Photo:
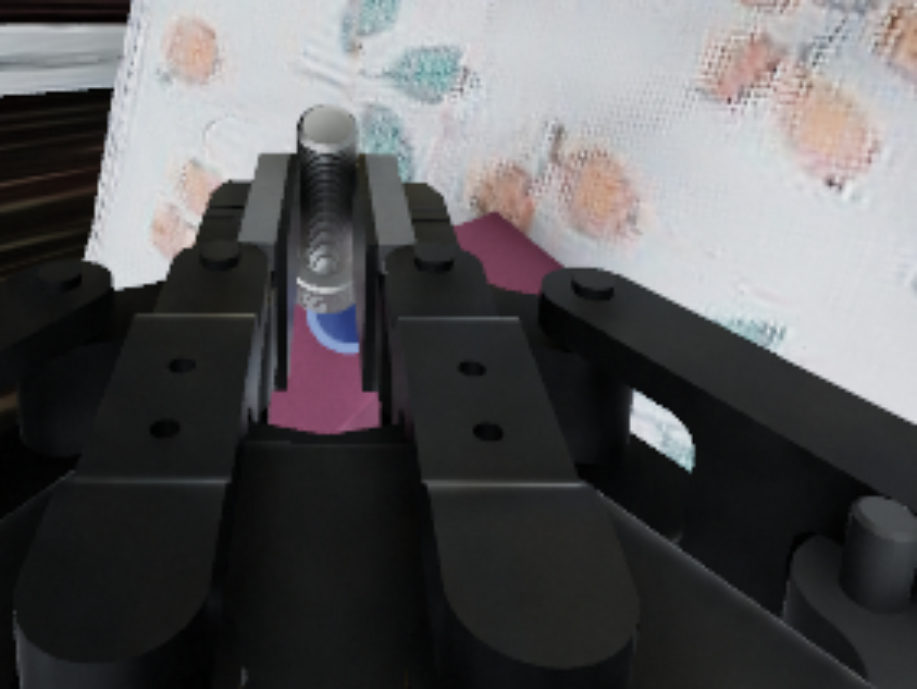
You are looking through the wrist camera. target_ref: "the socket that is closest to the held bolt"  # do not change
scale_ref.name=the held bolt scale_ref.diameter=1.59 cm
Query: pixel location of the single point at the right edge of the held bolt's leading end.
[367, 280]
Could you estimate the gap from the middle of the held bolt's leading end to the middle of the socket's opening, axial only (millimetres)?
15.9
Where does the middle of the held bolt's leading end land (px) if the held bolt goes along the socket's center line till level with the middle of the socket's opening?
[355, 300]
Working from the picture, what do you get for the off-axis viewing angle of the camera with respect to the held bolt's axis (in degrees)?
28
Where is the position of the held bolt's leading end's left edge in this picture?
[285, 275]
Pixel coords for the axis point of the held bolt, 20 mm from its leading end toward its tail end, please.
[326, 224]
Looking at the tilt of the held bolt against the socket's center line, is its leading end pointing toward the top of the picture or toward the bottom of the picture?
Down
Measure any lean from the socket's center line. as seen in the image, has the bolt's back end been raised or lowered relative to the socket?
it's been raised.
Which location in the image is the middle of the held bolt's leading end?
[326, 277]
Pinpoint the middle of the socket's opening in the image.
[353, 300]
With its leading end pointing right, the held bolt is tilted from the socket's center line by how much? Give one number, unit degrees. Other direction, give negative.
-23
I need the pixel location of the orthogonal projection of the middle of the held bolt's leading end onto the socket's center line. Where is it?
[323, 278]
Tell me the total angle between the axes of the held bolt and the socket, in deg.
25
